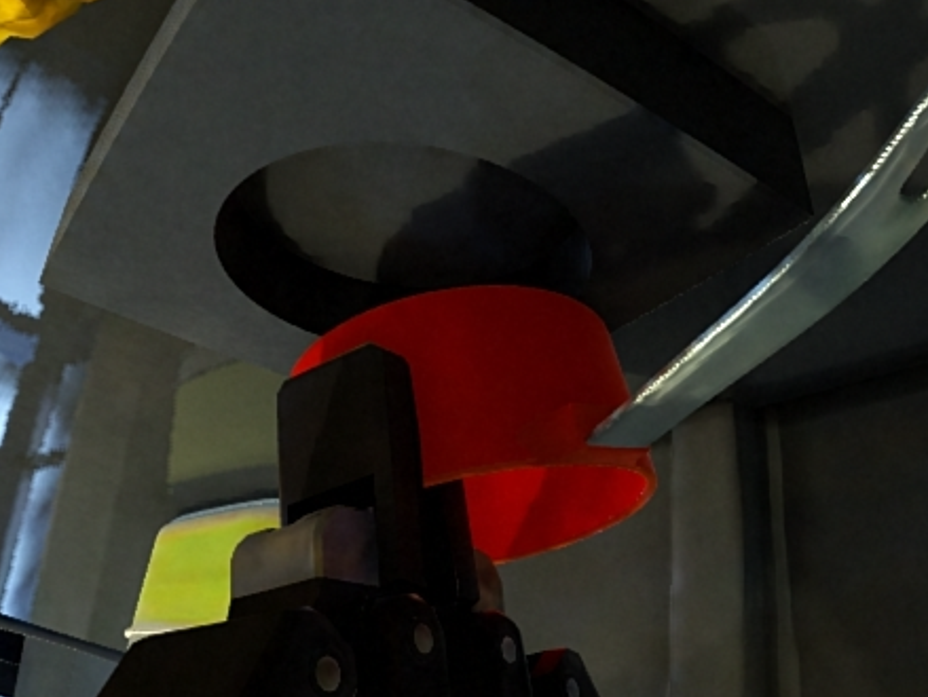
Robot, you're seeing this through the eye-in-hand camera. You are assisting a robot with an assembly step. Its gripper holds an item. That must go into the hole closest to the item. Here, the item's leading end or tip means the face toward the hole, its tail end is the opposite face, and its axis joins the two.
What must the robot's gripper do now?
Swing the item's tail end 13° left, pivoting on its leading end. Shift the item 10 mm left and 21 mm to the near side. Then push it straight in.
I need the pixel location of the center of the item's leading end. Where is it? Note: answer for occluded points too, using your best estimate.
[447, 362]
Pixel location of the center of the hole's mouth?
[400, 265]
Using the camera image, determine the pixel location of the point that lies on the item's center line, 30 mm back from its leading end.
[476, 514]
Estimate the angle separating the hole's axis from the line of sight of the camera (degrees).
57°
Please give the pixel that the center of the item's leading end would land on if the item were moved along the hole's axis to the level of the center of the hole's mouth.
[449, 330]
